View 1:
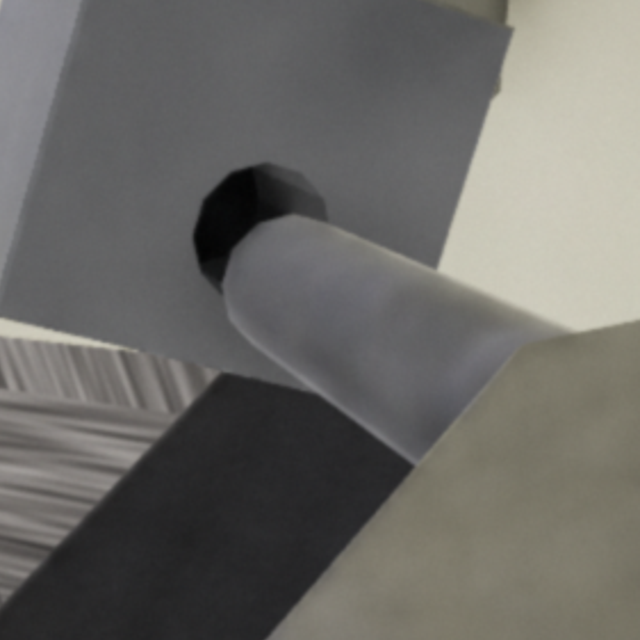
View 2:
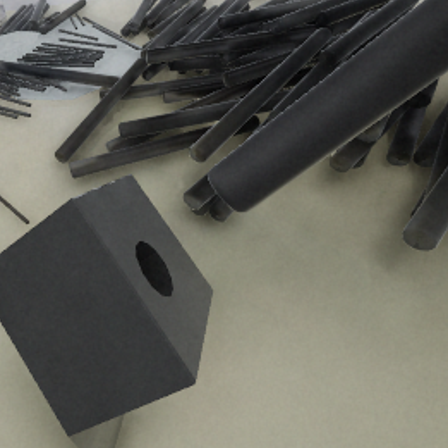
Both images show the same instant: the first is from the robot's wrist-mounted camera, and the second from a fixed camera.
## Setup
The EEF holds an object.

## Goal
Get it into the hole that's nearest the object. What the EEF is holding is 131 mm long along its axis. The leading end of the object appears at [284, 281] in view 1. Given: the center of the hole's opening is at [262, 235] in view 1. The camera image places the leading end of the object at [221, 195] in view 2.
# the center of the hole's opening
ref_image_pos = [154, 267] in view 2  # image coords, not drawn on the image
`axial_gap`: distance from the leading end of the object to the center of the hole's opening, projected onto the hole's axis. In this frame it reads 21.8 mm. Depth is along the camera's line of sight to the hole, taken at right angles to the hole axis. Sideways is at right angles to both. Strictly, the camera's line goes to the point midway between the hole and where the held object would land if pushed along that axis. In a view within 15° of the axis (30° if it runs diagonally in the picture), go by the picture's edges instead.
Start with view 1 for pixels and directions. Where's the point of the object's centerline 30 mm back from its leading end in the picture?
[419, 358]
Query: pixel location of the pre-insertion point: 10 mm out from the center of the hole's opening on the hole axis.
[300, 256]
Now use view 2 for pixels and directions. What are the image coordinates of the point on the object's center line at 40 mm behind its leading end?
[420, 46]
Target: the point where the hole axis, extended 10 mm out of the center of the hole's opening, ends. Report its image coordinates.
[191, 246]
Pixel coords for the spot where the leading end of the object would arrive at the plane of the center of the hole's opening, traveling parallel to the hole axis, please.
[138, 247]
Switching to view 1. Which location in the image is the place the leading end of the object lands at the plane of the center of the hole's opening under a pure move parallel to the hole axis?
[202, 232]
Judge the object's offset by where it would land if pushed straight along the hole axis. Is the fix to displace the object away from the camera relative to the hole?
Yes
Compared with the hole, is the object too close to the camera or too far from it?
Too close
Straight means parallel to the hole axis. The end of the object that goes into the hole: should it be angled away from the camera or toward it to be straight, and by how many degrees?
Toward the camera, 5°
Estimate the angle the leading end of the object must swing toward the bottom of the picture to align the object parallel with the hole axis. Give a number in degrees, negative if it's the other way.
0
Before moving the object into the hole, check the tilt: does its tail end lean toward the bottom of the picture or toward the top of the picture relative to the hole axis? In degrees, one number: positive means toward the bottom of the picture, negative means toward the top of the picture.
0
